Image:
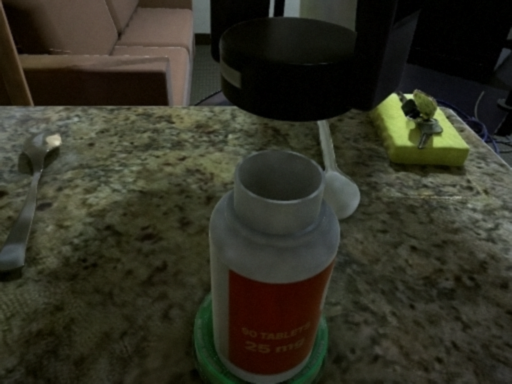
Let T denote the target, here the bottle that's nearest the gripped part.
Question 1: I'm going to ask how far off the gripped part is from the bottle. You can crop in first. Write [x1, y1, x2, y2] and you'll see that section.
[130, 10, 410, 290]
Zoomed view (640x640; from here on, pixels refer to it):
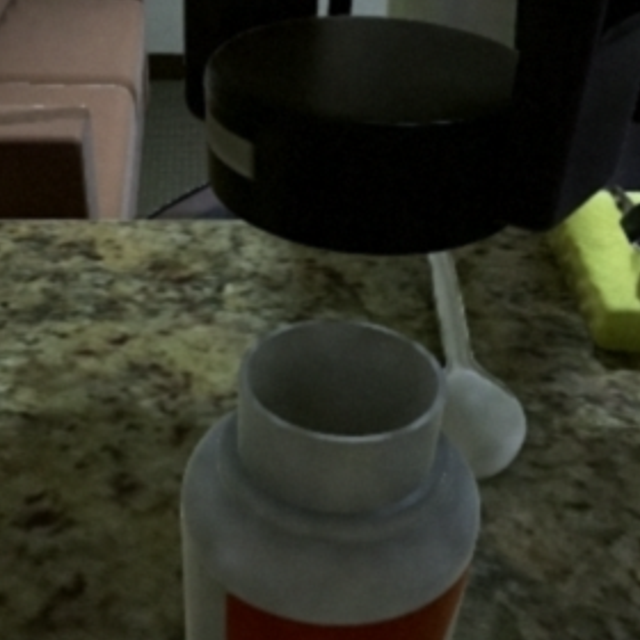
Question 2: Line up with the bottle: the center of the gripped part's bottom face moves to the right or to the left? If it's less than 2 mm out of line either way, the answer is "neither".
neither
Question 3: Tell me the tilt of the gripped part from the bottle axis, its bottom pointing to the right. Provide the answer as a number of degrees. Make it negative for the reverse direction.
0.7
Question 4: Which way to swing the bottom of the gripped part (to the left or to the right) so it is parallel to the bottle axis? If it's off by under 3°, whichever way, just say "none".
none
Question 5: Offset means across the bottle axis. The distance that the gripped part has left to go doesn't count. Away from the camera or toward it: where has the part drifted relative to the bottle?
Toward it
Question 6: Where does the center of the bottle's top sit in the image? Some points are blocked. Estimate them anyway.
(342, 374)
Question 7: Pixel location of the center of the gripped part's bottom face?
(366, 178)
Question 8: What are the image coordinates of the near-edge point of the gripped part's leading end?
(358, 257)
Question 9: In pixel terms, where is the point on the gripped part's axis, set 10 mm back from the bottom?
(374, 99)
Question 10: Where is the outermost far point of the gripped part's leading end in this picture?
(372, 119)
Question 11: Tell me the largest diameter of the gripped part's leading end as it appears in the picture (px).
320
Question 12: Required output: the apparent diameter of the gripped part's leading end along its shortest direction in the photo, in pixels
138
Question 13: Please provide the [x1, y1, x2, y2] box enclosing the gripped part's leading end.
[207, 118, 527, 258]
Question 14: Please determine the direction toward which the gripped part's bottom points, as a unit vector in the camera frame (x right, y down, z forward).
[-0.03, 0.77, 0.64]
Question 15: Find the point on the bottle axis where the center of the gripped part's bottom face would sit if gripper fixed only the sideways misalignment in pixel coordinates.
(364, 168)
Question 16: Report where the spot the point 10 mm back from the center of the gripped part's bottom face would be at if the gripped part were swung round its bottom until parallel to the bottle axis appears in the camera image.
(375, 99)
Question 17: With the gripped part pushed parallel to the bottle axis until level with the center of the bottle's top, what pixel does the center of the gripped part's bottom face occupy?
(344, 387)
